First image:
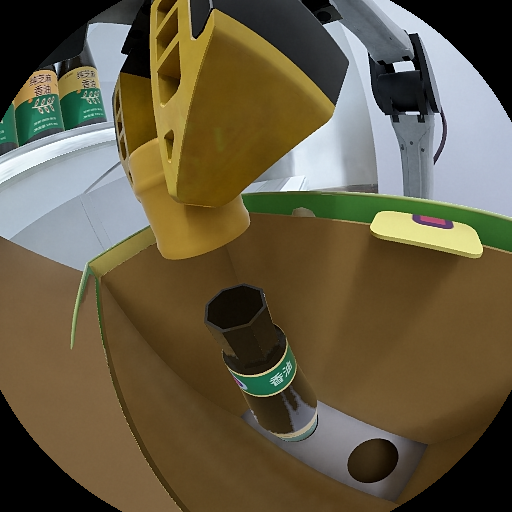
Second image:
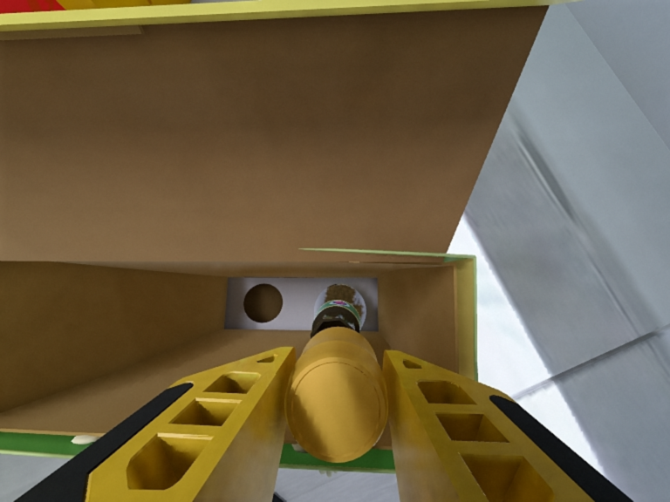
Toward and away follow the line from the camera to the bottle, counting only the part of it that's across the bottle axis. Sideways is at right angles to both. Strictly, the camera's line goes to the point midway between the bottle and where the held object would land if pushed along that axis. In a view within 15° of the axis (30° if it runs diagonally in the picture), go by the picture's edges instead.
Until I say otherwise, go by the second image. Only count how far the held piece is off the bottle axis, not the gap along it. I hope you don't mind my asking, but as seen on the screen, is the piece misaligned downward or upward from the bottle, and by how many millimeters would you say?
Downward, 2.4 mm

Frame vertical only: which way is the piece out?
Toward the bottom

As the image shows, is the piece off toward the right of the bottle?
Yes
